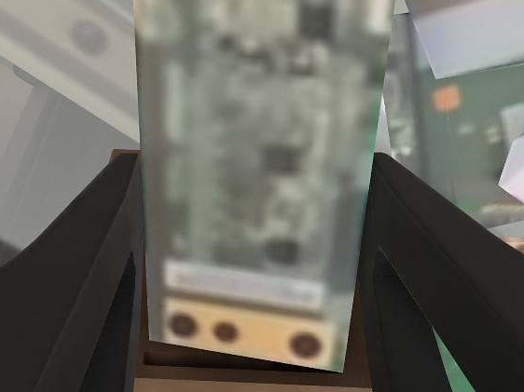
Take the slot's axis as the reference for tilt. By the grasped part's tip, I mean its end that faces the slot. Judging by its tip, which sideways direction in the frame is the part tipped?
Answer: Right
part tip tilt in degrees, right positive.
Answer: 2
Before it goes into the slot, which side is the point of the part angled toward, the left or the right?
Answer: It's angled toward the right.
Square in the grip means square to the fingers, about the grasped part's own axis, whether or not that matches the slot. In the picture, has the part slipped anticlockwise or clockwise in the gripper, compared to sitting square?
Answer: clockwise
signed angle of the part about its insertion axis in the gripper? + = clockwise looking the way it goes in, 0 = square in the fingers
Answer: +14°
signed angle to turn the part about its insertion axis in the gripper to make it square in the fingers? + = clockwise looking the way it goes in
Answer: -14°
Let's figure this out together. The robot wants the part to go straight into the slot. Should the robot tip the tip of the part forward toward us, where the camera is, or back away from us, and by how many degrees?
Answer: Back away from us, 10 degrees.
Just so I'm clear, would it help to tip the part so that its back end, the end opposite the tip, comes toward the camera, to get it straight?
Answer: Yes
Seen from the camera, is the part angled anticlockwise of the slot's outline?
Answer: No
